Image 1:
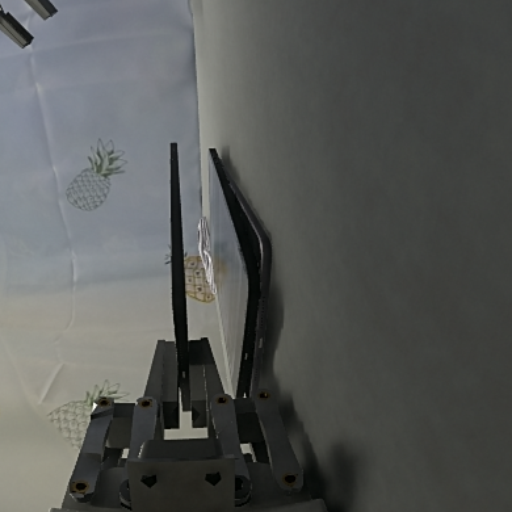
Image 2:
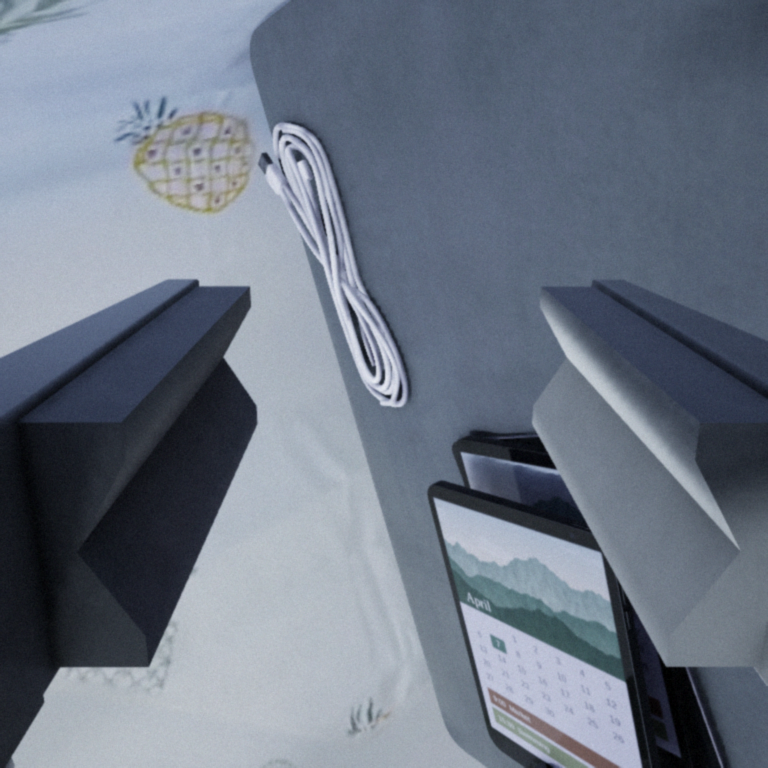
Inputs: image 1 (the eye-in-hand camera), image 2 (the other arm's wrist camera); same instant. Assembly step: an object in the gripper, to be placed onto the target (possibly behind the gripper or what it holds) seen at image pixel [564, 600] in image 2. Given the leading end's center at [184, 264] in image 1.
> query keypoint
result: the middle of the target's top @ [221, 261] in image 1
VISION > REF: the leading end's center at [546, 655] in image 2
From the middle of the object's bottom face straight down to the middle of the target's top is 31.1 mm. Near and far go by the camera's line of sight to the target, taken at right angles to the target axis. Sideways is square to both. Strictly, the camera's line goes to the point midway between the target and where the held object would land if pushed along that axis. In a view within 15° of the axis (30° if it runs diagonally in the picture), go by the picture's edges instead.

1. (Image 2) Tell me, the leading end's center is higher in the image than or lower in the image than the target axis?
lower

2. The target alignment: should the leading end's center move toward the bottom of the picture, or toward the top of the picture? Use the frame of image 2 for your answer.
up

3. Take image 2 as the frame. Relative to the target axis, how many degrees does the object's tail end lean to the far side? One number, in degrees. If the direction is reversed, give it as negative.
-1

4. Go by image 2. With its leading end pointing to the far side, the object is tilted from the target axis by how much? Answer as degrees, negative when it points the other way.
1

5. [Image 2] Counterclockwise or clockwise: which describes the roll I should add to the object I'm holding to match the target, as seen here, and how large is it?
Counterclockwise, 3°.

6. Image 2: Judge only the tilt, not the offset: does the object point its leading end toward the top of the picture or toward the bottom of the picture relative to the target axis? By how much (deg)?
0 deg
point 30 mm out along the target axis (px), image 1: [185, 263]
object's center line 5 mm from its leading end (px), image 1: [177, 265]
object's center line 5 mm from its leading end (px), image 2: [540, 660]
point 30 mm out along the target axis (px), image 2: [529, 628]
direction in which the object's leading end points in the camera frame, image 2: [0.78, -0.35, 0.52]
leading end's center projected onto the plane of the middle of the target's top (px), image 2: [582, 625]
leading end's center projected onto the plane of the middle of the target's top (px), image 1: [224, 261]

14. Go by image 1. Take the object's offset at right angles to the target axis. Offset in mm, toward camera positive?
16.5 mm

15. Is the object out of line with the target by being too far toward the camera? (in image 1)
Yes
